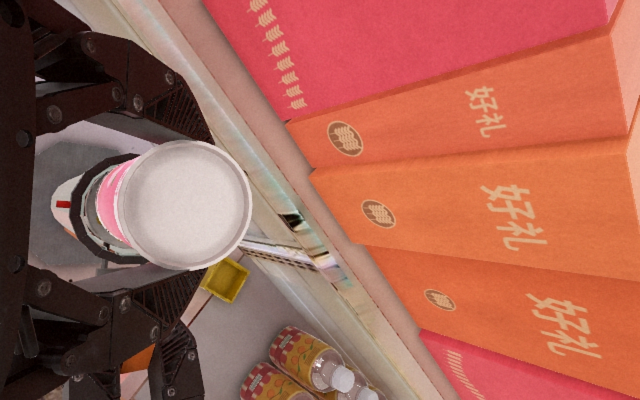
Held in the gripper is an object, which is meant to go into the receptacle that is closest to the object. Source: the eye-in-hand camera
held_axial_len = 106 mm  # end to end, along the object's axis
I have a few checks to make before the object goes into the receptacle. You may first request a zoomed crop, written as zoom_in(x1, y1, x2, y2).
zoom_in(50, 80, 300, 330)
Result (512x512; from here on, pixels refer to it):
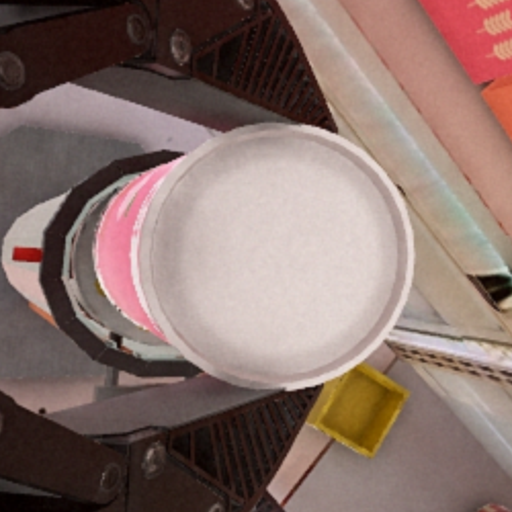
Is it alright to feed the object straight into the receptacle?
Not yet. Tilt the object's tail end 3 deg right, pivoting on its leading end. Move the object 5 mm left and 5 mm down in the image. Then slide it straight in.
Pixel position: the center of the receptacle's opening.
(178, 264)
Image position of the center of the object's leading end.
(196, 250)
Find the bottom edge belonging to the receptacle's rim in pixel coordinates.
(178, 360)
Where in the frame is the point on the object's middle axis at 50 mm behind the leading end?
(232, 252)
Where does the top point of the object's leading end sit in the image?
(196, 161)
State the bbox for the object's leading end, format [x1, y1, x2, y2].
[92, 161, 286, 338]
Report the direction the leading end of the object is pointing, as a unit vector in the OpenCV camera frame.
[-0.60, -0.01, 0.80]
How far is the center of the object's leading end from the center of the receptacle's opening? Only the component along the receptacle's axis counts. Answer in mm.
Hard to tell when looking along the axis: roughly 0 to 24 mm. A side view would help.
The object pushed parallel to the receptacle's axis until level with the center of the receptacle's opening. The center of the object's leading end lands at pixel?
(193, 250)
